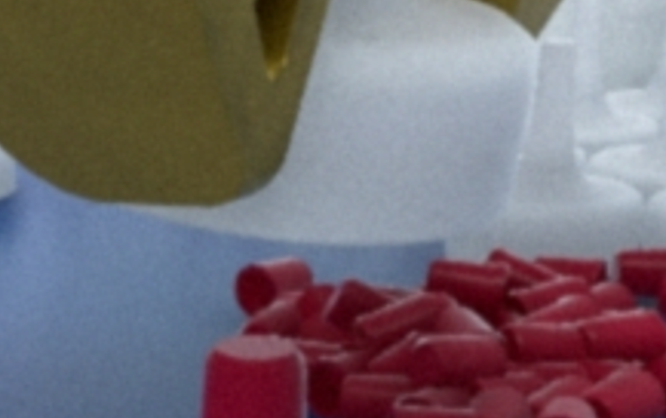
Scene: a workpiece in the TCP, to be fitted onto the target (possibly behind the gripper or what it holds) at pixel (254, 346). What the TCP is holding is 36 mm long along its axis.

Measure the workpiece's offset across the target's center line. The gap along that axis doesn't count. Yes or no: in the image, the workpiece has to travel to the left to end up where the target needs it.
Yes
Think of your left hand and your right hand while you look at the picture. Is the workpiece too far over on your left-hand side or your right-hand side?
It's too far over on the right-hand side.
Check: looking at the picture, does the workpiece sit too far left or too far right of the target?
Too far right
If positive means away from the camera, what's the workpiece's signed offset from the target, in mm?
+1 mm
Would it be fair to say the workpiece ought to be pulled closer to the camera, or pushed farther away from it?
pulled
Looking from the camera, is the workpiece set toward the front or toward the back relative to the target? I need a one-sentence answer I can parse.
It is set toward the back.
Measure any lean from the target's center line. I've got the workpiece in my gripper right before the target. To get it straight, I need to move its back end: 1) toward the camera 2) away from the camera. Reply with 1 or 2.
2
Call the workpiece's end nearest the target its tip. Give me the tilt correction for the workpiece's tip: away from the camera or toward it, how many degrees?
Toward the camera, 3.8°
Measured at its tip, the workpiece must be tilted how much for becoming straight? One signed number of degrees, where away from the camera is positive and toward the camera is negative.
-3.8°
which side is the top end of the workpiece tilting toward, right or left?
right
